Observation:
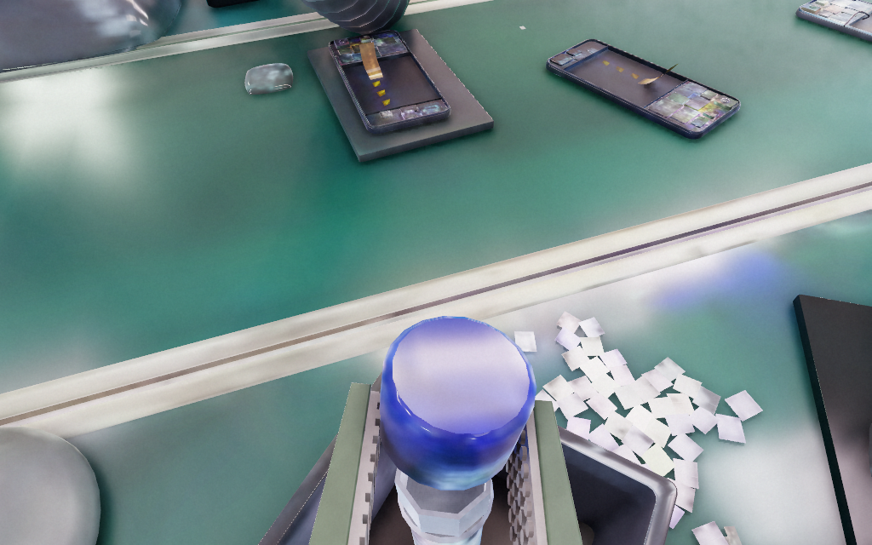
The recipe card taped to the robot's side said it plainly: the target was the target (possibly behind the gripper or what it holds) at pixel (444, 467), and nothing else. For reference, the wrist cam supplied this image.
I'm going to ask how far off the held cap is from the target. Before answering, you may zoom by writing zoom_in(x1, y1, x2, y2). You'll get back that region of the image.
zoom_in(300, 305, 540, 545)
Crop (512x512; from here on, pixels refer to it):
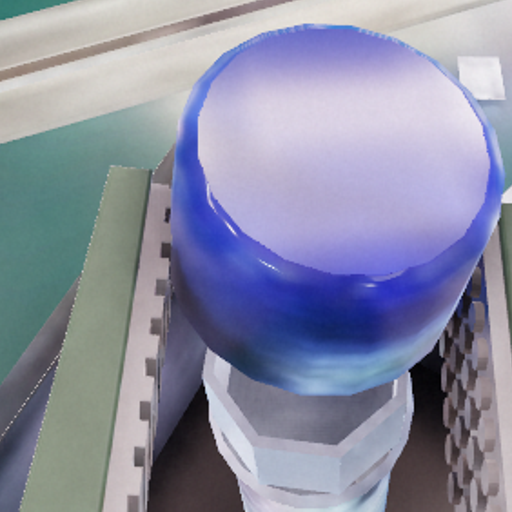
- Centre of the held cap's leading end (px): (314, 248)
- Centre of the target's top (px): (308, 346)
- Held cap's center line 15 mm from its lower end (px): (334, 176)
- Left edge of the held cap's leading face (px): (165, 241)
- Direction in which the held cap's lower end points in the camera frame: [-0.13, 0.71, 0.69]
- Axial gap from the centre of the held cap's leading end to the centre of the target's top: 27 mm
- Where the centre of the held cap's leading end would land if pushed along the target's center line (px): (316, 334)
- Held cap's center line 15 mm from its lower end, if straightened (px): (312, 187)

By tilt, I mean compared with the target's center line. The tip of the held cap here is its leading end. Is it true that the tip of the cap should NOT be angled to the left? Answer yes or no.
yes

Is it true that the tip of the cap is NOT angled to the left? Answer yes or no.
no

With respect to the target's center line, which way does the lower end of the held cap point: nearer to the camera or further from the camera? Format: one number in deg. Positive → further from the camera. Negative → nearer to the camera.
-5.3

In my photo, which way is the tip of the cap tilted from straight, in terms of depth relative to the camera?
Toward the camera

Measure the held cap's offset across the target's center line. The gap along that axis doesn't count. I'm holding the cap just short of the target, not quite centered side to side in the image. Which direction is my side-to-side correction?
Leftward.

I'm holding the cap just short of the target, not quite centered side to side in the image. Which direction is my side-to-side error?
Rightward.

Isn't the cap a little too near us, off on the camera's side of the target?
No

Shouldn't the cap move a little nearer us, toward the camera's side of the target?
Yes
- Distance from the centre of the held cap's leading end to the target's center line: 2 mm
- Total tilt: 10.5 degrees
